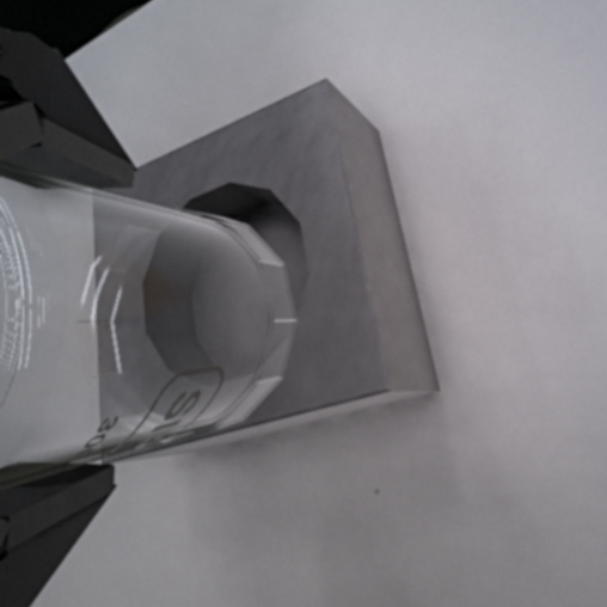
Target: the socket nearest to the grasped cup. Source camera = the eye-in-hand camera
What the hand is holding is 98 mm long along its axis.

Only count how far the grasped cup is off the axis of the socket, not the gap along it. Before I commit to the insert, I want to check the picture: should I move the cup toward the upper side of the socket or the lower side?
Move it toward the upper side in the picture.
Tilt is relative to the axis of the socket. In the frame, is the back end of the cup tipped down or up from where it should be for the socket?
down
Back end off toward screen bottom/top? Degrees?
Toward screen bottom, 5.0°
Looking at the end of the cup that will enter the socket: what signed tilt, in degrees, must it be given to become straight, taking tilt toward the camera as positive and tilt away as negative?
8.0°
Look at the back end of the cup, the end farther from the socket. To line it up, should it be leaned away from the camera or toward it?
Away
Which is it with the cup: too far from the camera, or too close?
Too close to the camera, 3.0 mm.
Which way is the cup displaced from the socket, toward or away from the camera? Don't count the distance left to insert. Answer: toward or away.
toward
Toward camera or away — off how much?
3.0 mm toward the camera.
